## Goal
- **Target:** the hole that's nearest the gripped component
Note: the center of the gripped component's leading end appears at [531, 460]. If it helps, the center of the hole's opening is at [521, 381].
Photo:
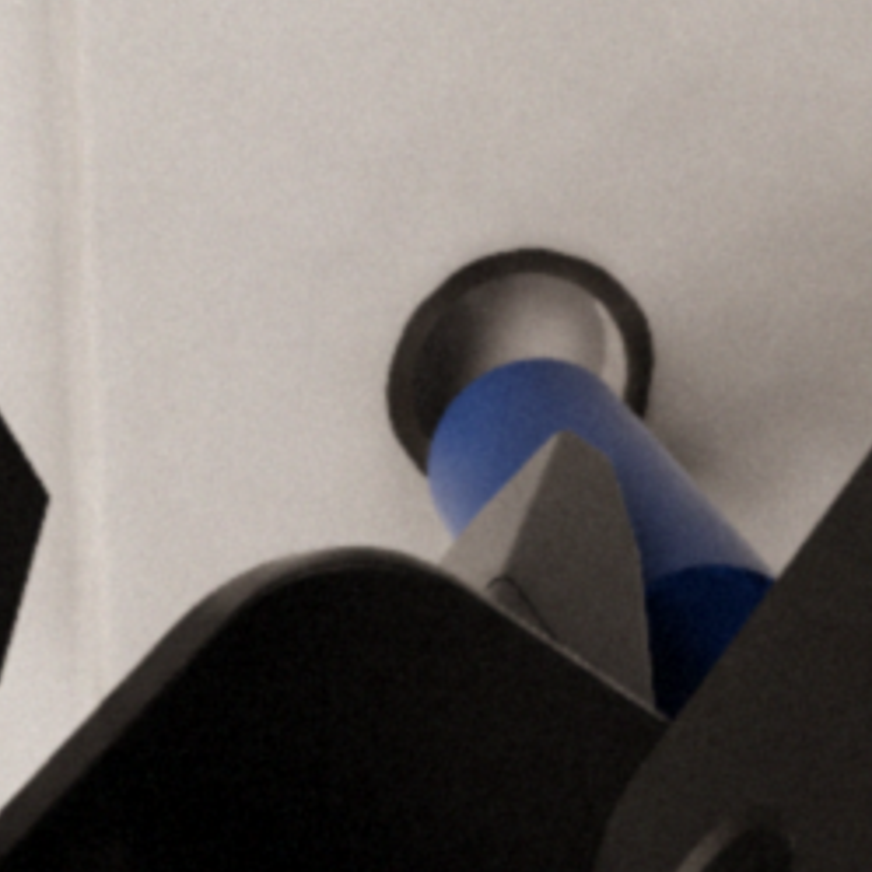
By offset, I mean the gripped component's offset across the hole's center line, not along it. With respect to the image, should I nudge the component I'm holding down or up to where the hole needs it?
up
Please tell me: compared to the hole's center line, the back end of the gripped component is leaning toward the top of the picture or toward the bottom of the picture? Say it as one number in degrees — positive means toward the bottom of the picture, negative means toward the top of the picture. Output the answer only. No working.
-0.1
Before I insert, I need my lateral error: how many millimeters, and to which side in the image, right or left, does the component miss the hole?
0.7 mm, left
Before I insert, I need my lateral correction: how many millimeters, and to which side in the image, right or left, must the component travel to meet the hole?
0.7 mm, right
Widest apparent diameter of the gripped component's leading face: 216 px
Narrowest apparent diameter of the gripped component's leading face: 197 px
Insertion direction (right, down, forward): [-0.31, -0.09, 0.95]
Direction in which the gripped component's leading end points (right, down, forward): [-0.31, -0.09, 0.95]
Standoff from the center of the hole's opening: 6.7 mm
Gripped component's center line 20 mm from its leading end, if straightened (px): [593, 544]
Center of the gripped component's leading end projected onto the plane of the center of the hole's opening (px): [512, 434]
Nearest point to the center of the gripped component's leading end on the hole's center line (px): [540, 405]
